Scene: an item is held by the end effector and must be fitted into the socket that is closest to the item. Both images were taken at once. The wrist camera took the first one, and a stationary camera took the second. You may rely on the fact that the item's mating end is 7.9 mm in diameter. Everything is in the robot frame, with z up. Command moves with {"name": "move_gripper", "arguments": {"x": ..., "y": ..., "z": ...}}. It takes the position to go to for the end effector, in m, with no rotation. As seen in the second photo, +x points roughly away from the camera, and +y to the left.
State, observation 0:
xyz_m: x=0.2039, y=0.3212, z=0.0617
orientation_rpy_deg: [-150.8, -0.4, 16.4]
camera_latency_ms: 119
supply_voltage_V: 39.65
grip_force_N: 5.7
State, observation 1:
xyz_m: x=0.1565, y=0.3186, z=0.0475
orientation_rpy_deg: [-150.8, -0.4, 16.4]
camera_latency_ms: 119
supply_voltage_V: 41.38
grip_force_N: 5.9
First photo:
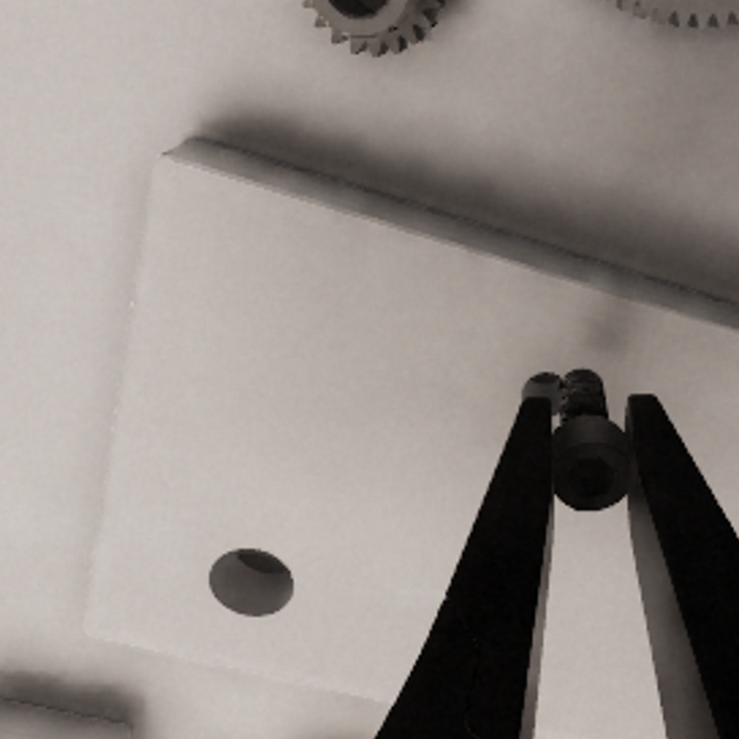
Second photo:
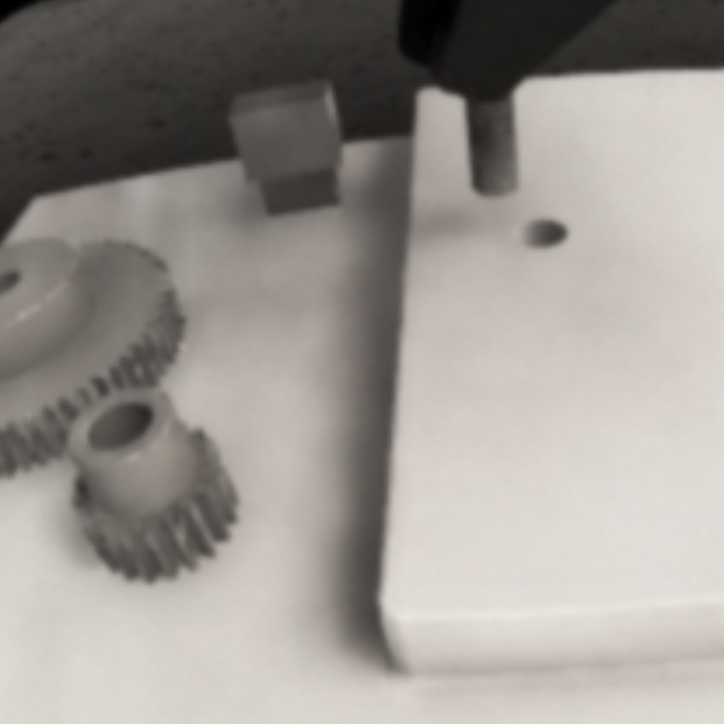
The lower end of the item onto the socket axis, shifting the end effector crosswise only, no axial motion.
{"name": "move_gripper", "arguments": {"x": 0.1523, "y": 0.3120, "z": 0.0475}}
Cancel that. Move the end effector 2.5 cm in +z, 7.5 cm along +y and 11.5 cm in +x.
{"name": "move_gripper", "arguments": {"x": 0.2715, "y": 0.3936, "z": 0.0725}}
